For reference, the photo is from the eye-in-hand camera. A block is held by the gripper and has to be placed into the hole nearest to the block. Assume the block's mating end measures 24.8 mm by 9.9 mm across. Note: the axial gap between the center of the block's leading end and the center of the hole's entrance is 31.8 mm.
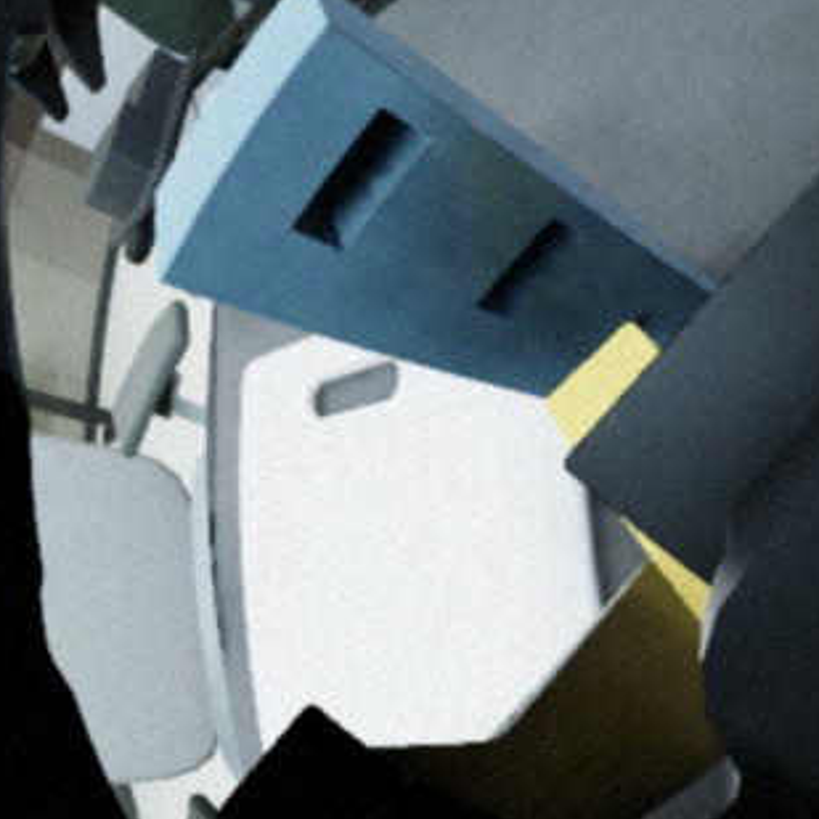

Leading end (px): (597,369)
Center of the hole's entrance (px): (530,271)
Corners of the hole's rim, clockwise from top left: (553,217), (585,237), (510,320), (474,306)
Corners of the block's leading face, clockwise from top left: (541,401), (630,318), (650,338), (566,416)
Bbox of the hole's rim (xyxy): [474, 217, 585, 320]
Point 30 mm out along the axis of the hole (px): (594,362)
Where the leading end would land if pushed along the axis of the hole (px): (528,271)

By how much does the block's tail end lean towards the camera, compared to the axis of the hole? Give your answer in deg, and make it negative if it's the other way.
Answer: +6

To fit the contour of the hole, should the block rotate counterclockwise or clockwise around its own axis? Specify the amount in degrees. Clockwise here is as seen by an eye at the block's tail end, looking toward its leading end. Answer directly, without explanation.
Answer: 10° counterclockwise

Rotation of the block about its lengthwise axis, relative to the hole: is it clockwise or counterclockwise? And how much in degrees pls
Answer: 10° clockwise

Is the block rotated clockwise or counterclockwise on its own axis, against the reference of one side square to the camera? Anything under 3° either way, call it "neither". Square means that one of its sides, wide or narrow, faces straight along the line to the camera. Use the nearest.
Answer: Counterclockwise

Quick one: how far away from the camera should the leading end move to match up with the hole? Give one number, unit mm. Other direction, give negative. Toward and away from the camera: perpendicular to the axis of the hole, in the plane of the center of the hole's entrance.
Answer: +0.3
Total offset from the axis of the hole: 0.5 mm
